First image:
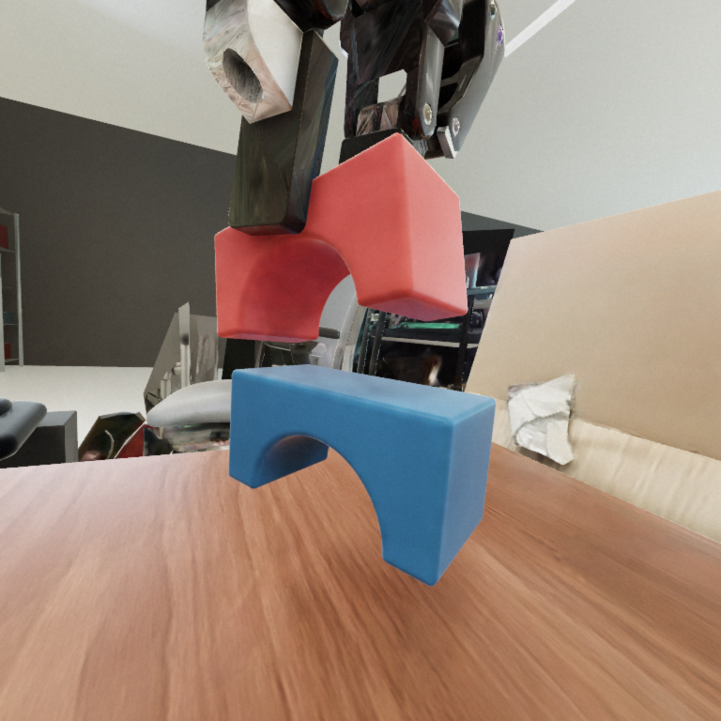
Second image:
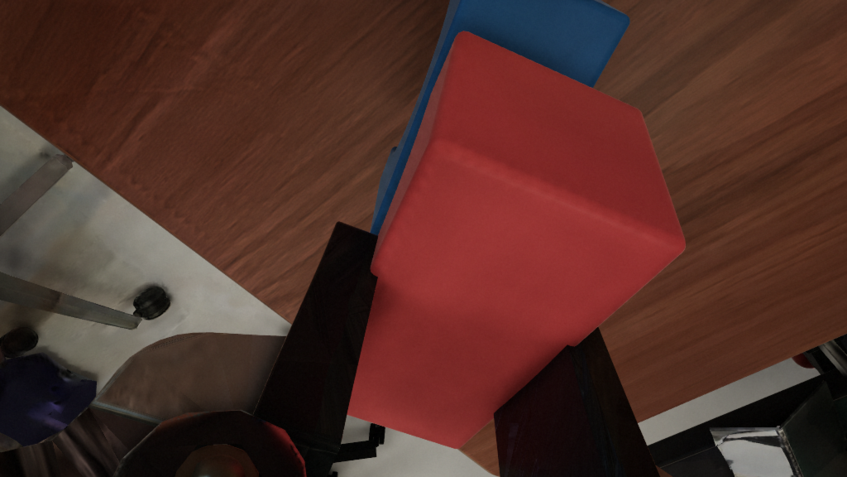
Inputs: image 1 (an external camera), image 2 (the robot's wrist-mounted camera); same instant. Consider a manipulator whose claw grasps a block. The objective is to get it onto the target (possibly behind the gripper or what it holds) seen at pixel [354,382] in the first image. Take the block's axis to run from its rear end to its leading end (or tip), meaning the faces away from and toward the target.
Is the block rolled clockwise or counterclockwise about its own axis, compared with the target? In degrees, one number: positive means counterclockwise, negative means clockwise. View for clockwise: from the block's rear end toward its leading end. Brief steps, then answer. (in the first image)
Across its leading end, its midline runs from (260, 341) to (445, 306)
Matched to the target, that would run from (259, 341) to (446, 306)
So it's rolled about 1° clockwise
Answer: -1

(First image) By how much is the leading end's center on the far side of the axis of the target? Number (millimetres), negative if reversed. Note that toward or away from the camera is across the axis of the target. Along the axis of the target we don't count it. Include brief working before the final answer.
The first image: leading end at (333, 327), target at (354, 382)
The second image: leading end at (467, 212), target at (482, 145)
Let g be the gap along the axis, d the offset away from the first image's camera, and s the offset to the right in the first image
s ≈ -6.2 mm
In the first image it looks 13.5 mm out along the axis: 0.99 g + 0.17 d + 0.01 s = 13.5
In the second image it looks -5.3 mm across the axis (right is positive): -1.0 d - 0.05 s = -5.3
Solving: g = 12.7 mm, d = 5.6 mm
Answer: 5.6

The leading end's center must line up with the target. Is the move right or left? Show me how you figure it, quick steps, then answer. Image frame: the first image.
Leading end at (333, 327), target at (354, 382)
Gap along the axis ≈ 12.8 mm
Pushed straight on, it lands at (330, 376)
Its miss has a component of 24.5 px left
Scale that way ≈ 3.98 px/mm
Offset = 24.5 / 3.98 = 6.2 mm
Answer: Right

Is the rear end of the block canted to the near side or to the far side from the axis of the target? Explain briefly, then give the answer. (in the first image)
If it were straight, the block would be seen about 89° from end-on
It's seen about 99° from end-on
Its rear end leans 99 - 89 = 10° to the far side, so its leading end points to the near side
Answer: Far side

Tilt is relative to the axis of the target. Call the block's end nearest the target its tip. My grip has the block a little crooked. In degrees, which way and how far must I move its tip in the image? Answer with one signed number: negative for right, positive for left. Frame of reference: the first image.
7°
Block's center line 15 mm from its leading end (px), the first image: (330, 269)
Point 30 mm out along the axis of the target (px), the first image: (363, 256)
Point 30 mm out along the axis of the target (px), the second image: (500, 228)
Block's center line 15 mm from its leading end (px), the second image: (459, 272)
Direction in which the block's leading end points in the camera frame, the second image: [0.14, -0.68, 0.72]
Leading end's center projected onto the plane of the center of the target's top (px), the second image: (463, 180)

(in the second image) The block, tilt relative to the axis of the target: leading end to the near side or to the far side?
Near side

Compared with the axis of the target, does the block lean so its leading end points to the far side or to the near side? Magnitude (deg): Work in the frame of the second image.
Near side, 8 degrees
